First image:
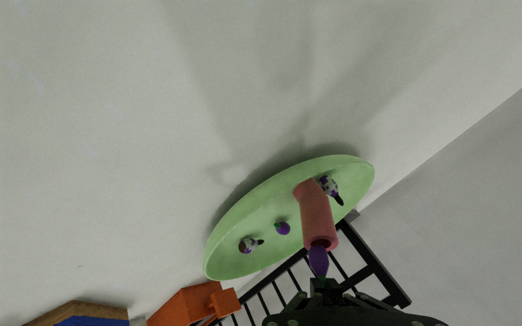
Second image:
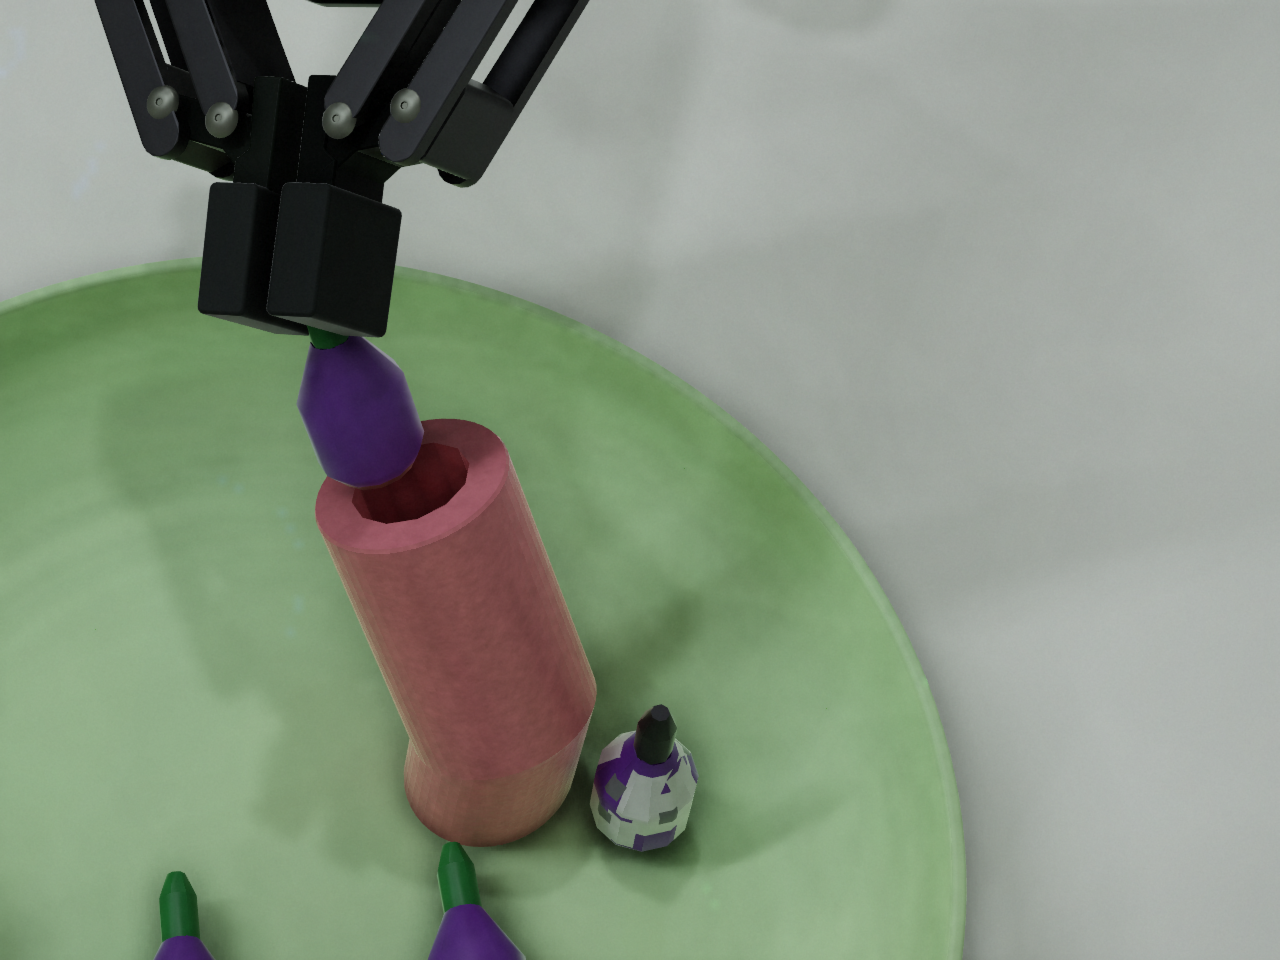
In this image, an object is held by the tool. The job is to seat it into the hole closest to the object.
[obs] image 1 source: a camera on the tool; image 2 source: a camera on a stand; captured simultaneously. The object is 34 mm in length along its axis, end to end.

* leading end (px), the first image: (316, 248)
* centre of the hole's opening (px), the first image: (320, 244)
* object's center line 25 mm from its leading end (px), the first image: (322, 279)
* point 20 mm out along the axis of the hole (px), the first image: (324, 268)
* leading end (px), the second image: (378, 466)
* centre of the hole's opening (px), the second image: (410, 482)
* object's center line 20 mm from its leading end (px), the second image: (337, 354)
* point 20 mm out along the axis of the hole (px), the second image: (365, 372)
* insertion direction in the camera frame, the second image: [0.27, 0.76, 0.60]
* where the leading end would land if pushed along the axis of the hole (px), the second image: (385, 483)
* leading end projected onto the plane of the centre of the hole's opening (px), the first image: (316, 244)
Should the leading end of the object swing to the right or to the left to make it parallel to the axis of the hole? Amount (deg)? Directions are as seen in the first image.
right, 2°
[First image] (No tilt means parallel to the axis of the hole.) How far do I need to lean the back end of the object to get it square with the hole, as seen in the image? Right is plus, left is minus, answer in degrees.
-2°
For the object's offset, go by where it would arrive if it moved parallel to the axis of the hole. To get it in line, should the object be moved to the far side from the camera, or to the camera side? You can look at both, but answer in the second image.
To the camera side, 2.2 mm.
